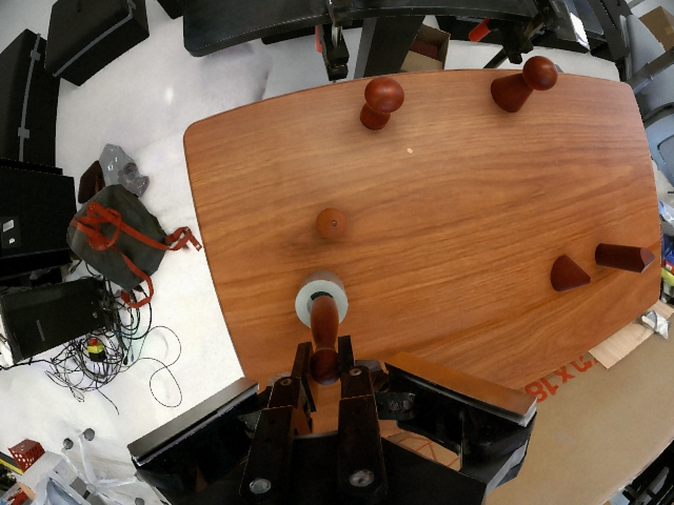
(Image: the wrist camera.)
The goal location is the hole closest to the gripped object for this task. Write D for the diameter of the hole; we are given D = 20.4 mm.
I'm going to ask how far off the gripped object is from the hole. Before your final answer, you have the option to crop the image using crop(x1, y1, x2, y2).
crop(260, 250, 370, 360)
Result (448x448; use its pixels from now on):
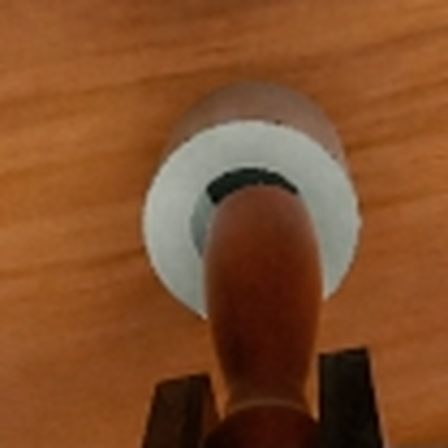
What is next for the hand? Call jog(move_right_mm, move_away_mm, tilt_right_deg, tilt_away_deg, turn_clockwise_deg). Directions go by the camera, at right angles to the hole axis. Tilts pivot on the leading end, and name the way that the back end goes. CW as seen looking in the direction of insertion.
jog(-1.7, 0.2, -2, -12, 0)
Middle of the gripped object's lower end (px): [261, 230]
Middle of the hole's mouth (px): [251, 226]
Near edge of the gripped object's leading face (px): [263, 182]
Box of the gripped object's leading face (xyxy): [208, 183, 314, 276]
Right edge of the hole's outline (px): [311, 228]
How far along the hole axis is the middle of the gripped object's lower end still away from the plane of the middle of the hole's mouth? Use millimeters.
Can't tell exactly at this size: about 0 to 12 mm. A closer look would help.
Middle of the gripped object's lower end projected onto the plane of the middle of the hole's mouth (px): [261, 226]
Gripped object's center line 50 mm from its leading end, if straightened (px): [259, 338]
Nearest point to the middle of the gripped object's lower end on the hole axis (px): [250, 231]
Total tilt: 13°
